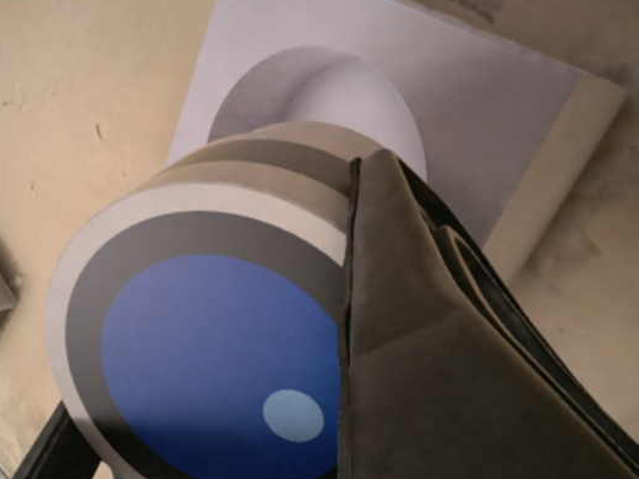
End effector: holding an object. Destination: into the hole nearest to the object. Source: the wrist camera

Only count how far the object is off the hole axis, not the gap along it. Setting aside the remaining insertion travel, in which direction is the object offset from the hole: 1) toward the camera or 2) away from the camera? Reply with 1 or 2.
1
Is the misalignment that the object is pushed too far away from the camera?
No
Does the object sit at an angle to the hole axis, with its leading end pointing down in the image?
no
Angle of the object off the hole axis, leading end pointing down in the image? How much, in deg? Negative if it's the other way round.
-16
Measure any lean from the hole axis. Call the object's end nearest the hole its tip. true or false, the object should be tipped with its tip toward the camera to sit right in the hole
true
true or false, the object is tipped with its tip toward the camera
false
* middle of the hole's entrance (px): (301, 184)
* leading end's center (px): (307, 250)
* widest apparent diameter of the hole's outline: 268 px
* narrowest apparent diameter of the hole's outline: 223 px
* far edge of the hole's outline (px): (205, 203)
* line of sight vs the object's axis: 26°
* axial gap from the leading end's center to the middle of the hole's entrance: 23 mm
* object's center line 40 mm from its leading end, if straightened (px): (155, 286)
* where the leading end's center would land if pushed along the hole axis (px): (365, 237)
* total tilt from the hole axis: 23°
